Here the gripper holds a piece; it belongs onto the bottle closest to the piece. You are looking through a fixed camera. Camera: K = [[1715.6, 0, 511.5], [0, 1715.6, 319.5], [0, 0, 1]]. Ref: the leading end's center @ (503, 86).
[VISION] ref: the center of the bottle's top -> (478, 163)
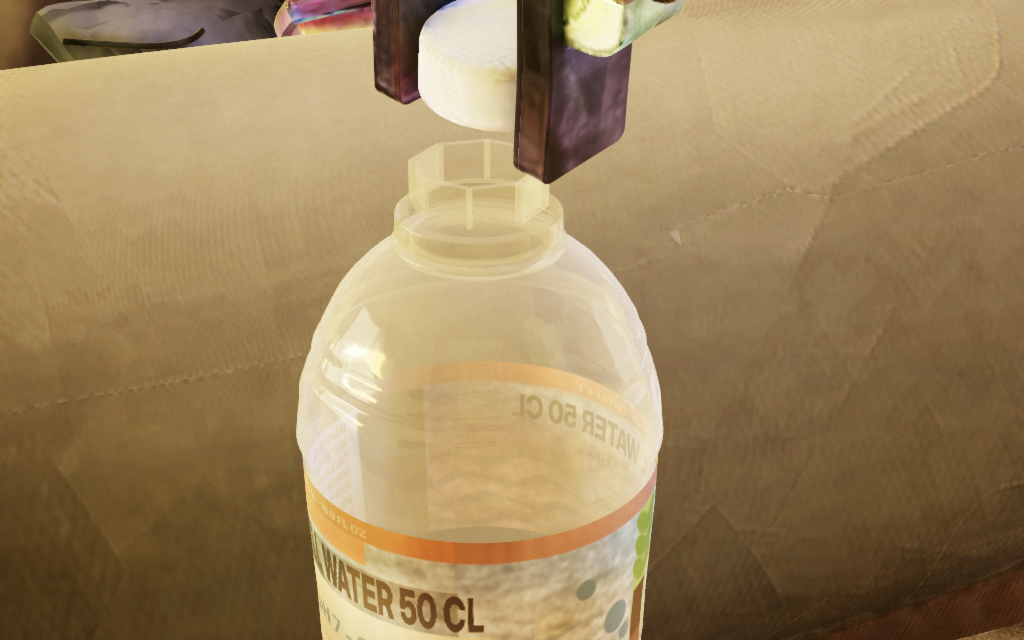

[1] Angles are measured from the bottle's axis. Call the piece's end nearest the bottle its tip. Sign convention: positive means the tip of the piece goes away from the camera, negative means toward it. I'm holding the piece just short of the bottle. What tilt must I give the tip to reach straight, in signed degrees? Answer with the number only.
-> -13

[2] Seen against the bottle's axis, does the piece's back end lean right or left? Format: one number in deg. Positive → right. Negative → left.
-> 1

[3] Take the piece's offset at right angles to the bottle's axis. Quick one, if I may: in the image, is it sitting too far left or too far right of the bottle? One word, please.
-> right

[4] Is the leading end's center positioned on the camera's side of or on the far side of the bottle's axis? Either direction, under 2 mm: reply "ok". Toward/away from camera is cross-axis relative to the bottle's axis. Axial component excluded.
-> far side

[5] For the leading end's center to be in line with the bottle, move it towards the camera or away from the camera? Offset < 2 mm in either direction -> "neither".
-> towards
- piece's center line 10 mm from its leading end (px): (504, 35)
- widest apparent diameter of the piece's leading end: 169 px
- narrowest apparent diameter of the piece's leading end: 89 px
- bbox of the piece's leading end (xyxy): [418, 43, 587, 132]
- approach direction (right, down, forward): [0.00, 0.89, 0.45]
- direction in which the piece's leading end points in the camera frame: [-0.03, 0.78, 0.63]
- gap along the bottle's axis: 9.6 mm
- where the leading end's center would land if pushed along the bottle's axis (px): (503, 139)
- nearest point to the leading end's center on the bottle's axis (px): (477, 108)
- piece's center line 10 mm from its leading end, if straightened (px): (503, 30)
